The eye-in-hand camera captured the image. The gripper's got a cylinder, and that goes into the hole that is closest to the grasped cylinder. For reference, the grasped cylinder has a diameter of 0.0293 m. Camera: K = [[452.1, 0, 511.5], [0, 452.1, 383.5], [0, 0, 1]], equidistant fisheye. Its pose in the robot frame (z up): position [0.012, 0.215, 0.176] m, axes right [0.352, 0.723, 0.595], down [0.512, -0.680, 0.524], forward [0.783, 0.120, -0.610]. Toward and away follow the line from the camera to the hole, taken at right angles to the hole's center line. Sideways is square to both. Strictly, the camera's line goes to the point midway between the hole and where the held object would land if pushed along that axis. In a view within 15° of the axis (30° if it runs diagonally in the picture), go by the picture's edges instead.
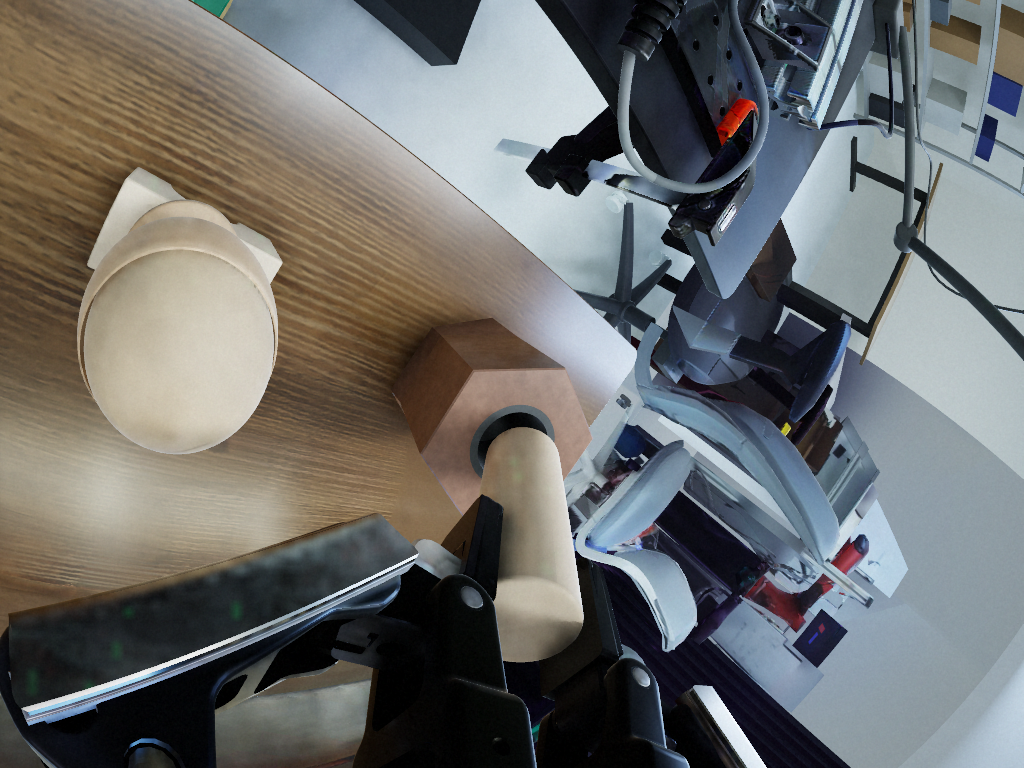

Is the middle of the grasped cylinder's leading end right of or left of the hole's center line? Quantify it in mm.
0.5 mm left
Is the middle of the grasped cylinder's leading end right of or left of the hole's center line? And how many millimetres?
0.5 mm left
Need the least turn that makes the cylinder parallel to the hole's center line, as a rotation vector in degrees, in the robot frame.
[-14, 18, -5]
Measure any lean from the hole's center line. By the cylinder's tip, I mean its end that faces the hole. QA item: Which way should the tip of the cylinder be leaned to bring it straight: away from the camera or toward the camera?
The tip should be leaned 17° toward the camera.
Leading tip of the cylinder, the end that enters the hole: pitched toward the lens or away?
Away
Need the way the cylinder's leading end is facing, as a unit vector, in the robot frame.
[0.63, 0.32, -0.71]
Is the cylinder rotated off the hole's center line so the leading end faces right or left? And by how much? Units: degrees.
16° right
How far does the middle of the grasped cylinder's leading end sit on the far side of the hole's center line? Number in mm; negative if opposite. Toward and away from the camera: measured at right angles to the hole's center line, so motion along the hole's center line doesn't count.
+0.4
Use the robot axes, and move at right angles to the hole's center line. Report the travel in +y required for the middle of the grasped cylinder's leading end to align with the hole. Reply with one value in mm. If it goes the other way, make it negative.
+0.5
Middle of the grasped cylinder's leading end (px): (522,460)
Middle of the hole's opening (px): (513,447)
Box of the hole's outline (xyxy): [477, 412, 547, 479]
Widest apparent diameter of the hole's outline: 75 px
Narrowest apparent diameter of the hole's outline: 61 px
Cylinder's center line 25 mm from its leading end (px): (522,490)
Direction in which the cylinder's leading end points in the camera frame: [0.03, -0.27, 0.96]
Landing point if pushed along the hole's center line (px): (513,448)
